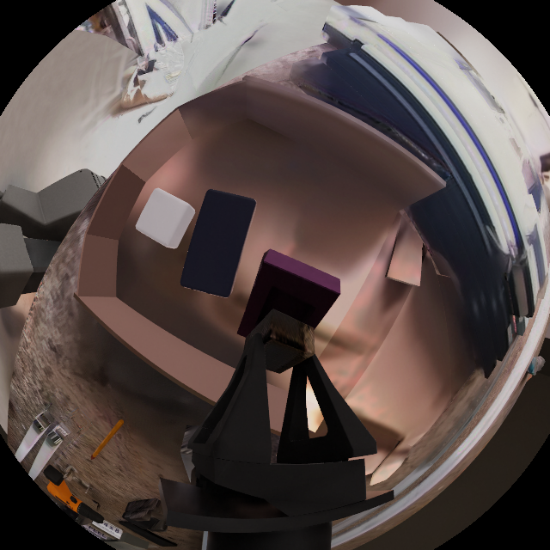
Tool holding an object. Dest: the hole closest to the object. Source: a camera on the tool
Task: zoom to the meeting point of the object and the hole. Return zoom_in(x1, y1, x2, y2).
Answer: zoom_in(240, 260, 360, 380)
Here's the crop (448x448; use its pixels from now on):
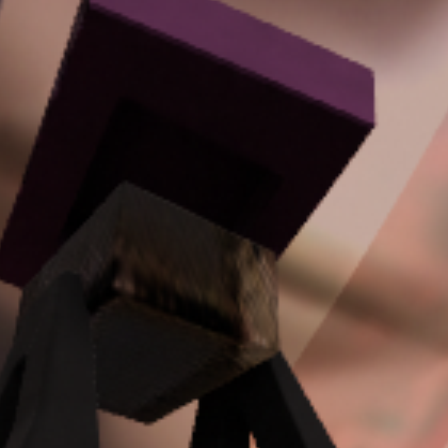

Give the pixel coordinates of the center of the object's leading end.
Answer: (142, 270)

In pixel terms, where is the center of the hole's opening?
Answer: (162, 213)

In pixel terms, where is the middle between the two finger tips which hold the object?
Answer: (150, 311)

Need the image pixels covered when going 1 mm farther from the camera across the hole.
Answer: 3.5

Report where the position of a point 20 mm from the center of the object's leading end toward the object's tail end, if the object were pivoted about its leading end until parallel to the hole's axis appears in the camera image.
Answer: (117, 357)

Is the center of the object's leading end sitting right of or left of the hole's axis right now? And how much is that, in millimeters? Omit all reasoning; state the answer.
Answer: Left, 0.7 mm

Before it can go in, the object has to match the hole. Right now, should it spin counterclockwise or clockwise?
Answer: counterclockwise

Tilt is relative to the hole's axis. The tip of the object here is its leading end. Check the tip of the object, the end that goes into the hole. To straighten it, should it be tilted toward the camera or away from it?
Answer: Away from it

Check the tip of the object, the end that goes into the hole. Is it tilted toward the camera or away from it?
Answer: Toward the camera

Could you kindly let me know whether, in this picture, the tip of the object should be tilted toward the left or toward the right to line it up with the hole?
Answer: The tip should be tilted toward the right.

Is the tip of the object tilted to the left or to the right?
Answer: The tip is tilted to the left.

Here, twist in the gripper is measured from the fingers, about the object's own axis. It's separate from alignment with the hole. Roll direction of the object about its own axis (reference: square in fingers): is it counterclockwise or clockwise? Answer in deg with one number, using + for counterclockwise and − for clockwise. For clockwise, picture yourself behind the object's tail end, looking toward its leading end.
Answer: 0

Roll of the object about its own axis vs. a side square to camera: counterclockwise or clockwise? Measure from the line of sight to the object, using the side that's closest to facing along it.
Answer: Clockwise
